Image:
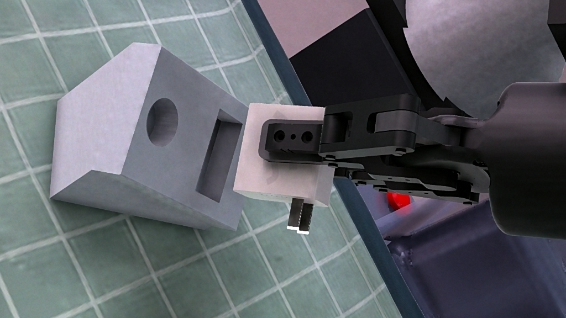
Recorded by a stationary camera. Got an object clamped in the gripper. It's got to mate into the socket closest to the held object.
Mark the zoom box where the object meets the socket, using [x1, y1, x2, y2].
[110, 60, 340, 290]
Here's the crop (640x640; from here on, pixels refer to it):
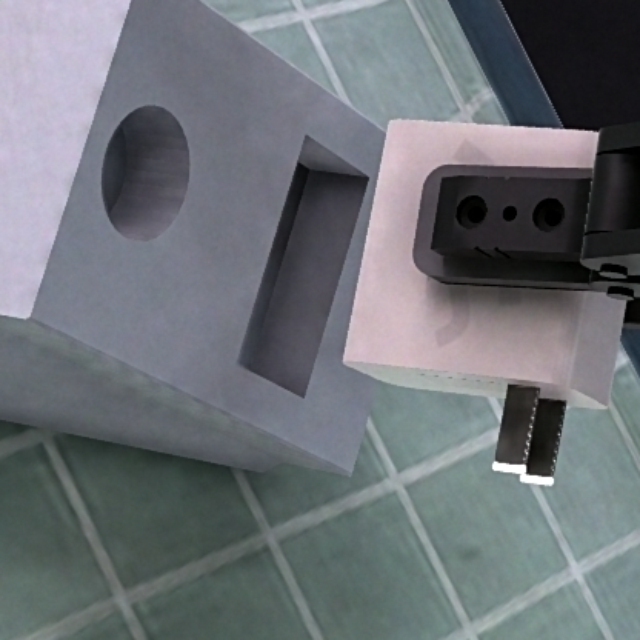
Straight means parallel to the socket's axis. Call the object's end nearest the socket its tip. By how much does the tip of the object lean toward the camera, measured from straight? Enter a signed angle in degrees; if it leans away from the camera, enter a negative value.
5°
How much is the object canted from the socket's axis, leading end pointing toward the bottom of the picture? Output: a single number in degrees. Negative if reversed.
3
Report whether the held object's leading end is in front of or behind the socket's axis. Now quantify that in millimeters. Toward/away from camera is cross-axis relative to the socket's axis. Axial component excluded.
in front, 7 mm
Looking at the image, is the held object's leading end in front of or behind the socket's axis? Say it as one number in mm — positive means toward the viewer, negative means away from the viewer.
7
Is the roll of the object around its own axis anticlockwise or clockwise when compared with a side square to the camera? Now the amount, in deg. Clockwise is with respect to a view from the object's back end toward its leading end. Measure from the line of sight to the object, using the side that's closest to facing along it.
clockwise, 12°
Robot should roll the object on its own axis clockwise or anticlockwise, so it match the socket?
clockwise
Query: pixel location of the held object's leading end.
(385, 253)
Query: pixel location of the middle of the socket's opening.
(304, 267)
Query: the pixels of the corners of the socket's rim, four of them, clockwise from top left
(305, 133), (369, 177), (304, 398), (236, 363)
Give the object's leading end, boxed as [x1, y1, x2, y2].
[336, 120, 432, 384]
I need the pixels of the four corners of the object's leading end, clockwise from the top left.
(383, 120), (432, 151), (388, 384), (336, 361)
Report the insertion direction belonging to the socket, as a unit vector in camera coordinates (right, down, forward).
[-0.84, -0.13, 0.52]
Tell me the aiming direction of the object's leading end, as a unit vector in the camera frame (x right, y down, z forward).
[-0.89, -0.08, 0.45]
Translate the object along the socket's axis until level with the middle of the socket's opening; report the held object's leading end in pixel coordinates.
(289, 239)
